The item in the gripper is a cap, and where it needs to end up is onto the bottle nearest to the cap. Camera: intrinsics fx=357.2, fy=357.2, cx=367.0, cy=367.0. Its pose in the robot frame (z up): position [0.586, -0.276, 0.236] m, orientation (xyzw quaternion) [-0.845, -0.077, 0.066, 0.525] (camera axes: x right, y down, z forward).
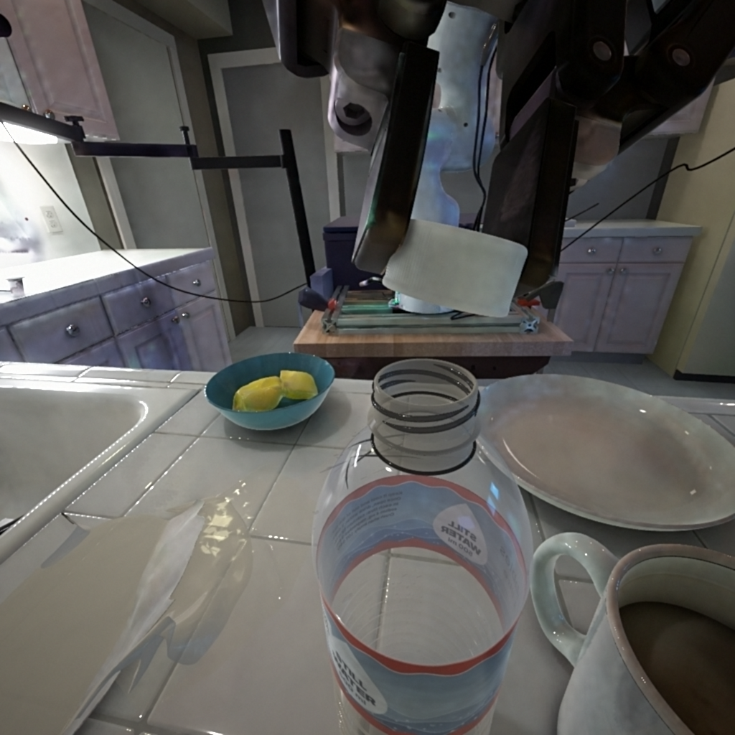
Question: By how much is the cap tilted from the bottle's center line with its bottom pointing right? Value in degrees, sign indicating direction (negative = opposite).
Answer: -13
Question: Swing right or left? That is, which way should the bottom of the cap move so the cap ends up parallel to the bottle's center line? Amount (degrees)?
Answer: right, 13°
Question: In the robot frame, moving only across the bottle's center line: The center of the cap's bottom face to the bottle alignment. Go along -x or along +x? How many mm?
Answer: -x, 3 mm
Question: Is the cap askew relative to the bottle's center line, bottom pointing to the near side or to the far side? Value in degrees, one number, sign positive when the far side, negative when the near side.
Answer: -9
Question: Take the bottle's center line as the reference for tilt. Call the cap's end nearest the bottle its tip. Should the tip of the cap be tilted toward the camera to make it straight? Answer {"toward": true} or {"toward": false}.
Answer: {"toward": false}
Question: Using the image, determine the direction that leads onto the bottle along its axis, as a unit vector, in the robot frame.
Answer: [0.00, 0.00, -1.00]
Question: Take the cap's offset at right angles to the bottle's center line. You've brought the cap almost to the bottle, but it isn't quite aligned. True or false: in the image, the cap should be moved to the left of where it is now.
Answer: True
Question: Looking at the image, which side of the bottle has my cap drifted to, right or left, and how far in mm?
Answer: Right, 3 mm
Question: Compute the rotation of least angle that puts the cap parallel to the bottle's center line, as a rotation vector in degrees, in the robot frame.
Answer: [9, -13, 0]
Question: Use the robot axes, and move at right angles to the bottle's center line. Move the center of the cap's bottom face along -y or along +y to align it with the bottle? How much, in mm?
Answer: +y, 1 mm
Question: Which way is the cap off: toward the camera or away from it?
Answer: Toward the camera, 1 mm.
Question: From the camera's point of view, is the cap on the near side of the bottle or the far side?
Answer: The near side.
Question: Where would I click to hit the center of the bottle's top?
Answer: [425, 379]
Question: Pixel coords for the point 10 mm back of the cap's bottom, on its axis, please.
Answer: [458, 248]
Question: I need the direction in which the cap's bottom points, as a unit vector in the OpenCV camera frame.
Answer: [-0.22, 0.91, 0.34]
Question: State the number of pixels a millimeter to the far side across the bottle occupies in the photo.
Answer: 2.0
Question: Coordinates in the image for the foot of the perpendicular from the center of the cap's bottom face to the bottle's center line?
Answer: [428, 296]
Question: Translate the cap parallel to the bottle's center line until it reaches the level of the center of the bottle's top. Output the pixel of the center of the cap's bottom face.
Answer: [437, 382]
